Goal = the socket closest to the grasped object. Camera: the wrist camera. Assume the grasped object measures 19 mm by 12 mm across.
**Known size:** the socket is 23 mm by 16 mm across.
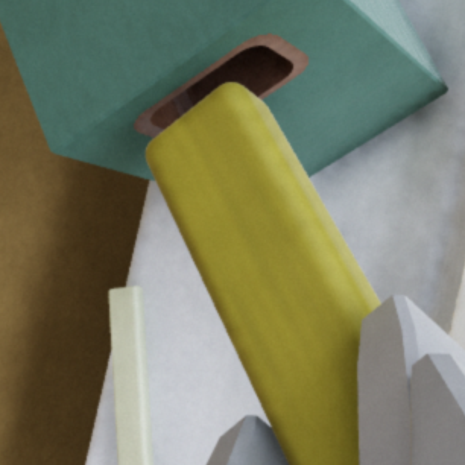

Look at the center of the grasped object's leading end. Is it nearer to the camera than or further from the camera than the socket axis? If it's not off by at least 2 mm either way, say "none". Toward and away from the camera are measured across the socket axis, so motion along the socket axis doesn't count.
nearer
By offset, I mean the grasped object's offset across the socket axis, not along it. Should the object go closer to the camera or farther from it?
Farther
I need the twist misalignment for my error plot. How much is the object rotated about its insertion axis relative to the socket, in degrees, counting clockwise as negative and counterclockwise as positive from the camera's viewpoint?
-2°
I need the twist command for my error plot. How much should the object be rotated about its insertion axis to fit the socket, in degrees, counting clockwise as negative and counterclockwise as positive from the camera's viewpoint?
2°
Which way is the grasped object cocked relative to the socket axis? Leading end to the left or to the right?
left
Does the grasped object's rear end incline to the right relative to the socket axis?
yes
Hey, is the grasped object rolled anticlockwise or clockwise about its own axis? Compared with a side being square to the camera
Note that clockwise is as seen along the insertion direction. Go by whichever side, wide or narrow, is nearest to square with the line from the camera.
anticlockwise
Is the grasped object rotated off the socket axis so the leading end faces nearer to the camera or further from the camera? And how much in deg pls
further, 11°
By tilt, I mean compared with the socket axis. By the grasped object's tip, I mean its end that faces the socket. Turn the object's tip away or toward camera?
toward
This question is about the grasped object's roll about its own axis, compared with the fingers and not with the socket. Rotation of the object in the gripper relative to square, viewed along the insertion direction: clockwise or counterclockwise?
Clockwise
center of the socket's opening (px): [222, 93]
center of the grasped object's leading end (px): [201, 121]
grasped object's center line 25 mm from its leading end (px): [268, 250]
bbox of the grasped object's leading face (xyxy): [135, 70, 264, 168]
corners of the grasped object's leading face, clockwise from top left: [135, 144], [227, 70], [264, 99], [177, 168]
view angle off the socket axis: 64°
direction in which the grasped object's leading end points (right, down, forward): [-0.41, -0.78, 0.48]
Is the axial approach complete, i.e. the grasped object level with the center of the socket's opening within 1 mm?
no
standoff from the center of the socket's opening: 6.0 mm
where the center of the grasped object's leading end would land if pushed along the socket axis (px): [186, 89]
